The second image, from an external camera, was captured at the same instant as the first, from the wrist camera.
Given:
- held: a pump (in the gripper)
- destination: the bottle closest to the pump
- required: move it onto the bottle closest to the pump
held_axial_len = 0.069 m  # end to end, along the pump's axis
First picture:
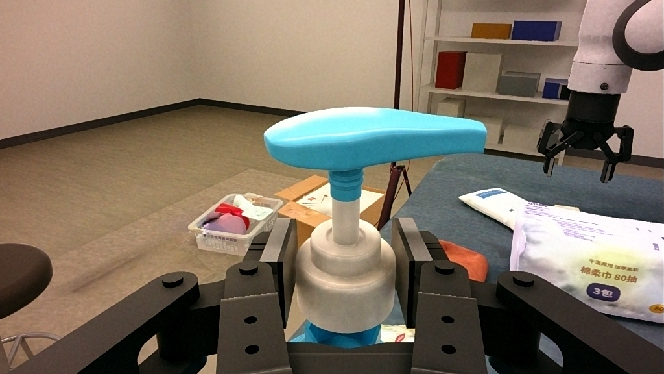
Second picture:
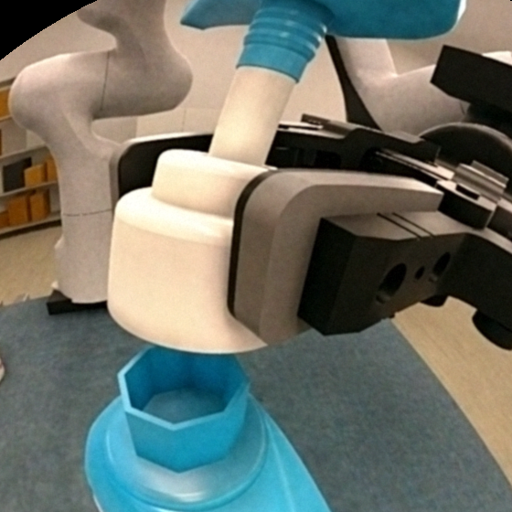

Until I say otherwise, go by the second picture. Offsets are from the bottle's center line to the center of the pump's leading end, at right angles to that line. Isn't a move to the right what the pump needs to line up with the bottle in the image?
No
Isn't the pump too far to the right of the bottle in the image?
Yes
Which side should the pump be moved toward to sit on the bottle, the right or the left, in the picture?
left
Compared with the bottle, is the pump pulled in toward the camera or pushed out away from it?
Pushed out
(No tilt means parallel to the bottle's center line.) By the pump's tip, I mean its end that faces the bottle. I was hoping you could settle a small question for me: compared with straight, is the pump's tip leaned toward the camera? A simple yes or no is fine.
Yes
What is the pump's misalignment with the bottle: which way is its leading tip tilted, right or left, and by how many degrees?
Left, 7 degrees
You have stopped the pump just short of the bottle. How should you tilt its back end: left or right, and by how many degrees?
Left, 7°
